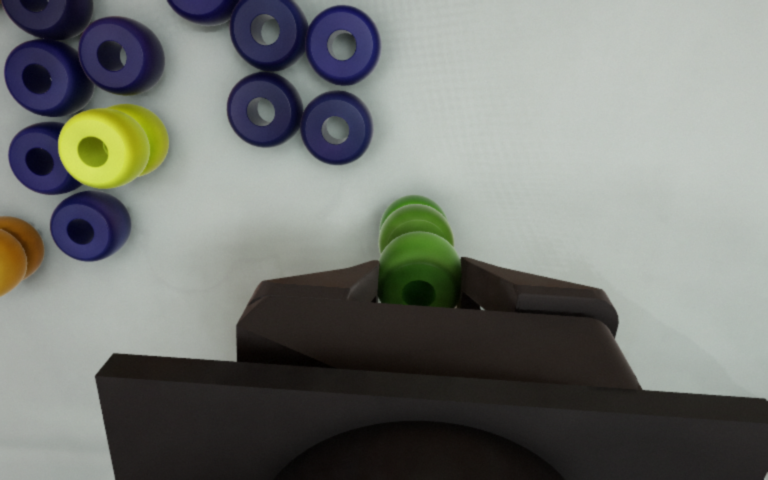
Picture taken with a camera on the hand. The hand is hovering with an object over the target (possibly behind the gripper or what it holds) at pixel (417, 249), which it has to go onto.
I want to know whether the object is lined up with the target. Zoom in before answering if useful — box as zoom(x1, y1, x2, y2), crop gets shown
zoom(330, 180, 480, 330)
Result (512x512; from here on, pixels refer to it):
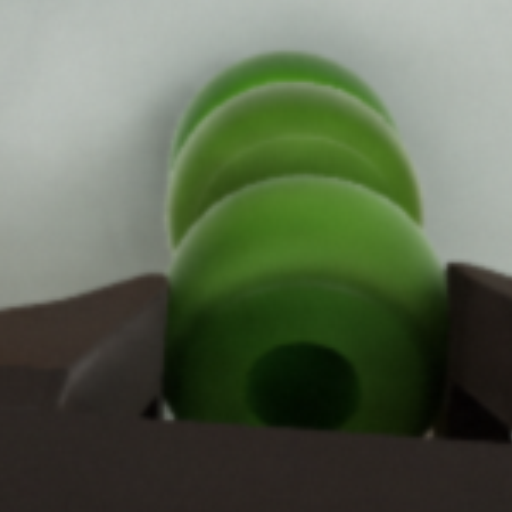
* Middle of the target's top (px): (297, 238)
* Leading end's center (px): (306, 279)
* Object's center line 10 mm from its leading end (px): (304, 337)
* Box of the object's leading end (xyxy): [178, 168, 436, 383]
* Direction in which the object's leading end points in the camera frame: [0.07, -0.52, 0.85]
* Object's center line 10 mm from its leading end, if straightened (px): (311, 313)
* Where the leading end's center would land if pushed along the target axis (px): (299, 236)
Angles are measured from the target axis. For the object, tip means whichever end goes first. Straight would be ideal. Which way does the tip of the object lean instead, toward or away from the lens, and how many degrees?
Toward the lens, 14.2°
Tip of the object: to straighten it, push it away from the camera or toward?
Away
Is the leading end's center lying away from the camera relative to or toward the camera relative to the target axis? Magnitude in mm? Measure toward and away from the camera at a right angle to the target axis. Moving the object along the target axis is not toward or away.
Toward, 0.2 mm
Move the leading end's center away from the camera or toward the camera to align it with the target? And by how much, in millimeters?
Away, 0.2 mm
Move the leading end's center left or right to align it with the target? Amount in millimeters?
Left, 0.2 mm
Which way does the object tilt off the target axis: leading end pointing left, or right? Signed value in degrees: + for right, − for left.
5.9
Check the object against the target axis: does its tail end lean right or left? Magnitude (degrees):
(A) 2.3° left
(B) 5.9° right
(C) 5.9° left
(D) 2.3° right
C
